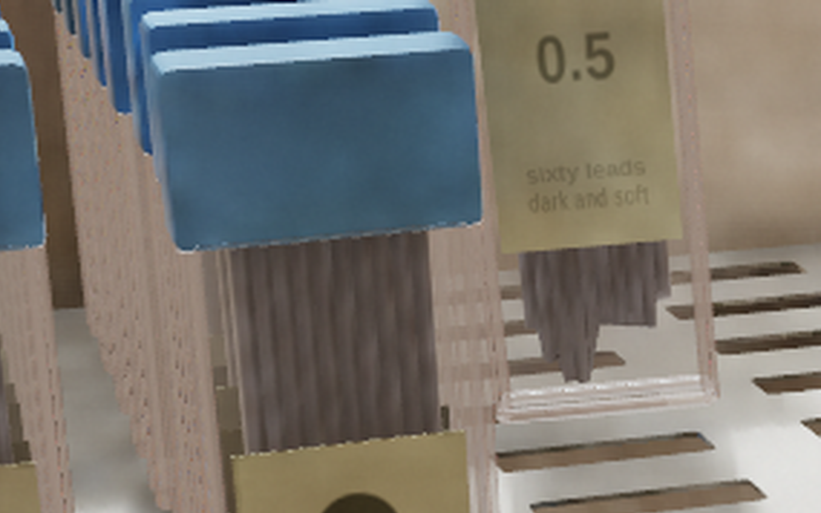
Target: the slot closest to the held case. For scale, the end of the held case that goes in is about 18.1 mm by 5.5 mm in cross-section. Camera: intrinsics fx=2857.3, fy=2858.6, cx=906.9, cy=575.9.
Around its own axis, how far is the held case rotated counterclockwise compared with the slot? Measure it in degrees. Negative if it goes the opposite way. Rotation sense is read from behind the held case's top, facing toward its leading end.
-13

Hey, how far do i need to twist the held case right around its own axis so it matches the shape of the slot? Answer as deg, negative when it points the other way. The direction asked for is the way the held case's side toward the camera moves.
+13

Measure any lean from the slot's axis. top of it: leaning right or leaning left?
left

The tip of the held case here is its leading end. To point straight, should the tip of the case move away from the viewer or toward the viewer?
toward

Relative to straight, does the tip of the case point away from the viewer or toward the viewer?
away

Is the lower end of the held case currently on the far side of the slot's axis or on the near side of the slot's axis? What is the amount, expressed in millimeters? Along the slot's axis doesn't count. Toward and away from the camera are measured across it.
4 mm to the far side

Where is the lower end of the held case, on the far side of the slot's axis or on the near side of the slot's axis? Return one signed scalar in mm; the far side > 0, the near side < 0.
+4

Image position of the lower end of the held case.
(607, 404)

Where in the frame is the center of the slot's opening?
(603, 451)

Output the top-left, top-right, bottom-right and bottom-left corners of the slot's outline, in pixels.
(486, 453), (699, 430), (720, 450), (502, 474)

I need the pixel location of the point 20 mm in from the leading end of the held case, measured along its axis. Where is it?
(584, 167)

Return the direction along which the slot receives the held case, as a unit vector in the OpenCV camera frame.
[0.01, 0.94, 0.33]

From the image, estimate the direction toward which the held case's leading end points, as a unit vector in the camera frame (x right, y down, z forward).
[0.04, 0.90, 0.42]

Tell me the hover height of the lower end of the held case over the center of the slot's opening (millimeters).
3

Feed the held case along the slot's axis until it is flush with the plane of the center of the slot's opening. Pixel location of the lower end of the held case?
(609, 436)

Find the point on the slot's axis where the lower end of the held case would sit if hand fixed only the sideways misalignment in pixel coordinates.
(601, 420)
